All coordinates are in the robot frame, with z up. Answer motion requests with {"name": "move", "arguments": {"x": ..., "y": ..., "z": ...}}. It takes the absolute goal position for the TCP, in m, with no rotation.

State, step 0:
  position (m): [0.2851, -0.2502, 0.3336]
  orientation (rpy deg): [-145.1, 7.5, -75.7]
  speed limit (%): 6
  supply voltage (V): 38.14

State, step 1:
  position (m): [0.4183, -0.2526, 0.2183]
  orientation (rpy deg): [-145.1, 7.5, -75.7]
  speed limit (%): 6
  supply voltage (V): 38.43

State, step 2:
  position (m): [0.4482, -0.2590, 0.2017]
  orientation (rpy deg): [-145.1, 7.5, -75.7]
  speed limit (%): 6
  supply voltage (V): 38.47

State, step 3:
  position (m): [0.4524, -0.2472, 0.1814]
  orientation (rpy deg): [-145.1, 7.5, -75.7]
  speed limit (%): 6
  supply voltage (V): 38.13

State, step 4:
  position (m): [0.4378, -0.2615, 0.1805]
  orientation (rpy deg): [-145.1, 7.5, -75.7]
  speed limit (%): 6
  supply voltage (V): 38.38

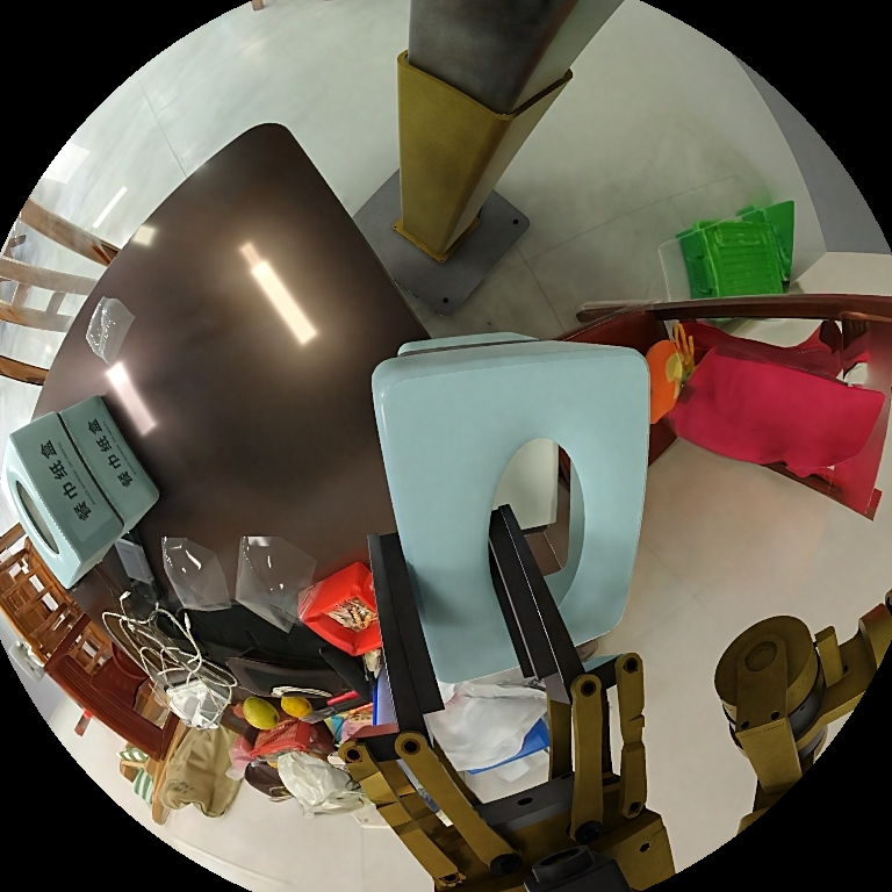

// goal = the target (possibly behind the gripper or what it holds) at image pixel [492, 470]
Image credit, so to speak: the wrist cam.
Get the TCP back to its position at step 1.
{"name": "move", "arguments": {"x": 0.4183, "y": -0.2526, "z": 0.2183}}
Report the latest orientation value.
[-145.1, 7.5, -75.7]
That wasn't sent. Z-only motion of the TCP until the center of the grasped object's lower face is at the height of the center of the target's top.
{"name": "move", "arguments": {"x": 0.4378, "y": -0.2615, "z": 0.1611}}
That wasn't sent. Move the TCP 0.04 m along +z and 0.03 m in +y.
{"name": "move", "arguments": {"x": 0.4378, "y": -0.2315, "z": 0.2205}}
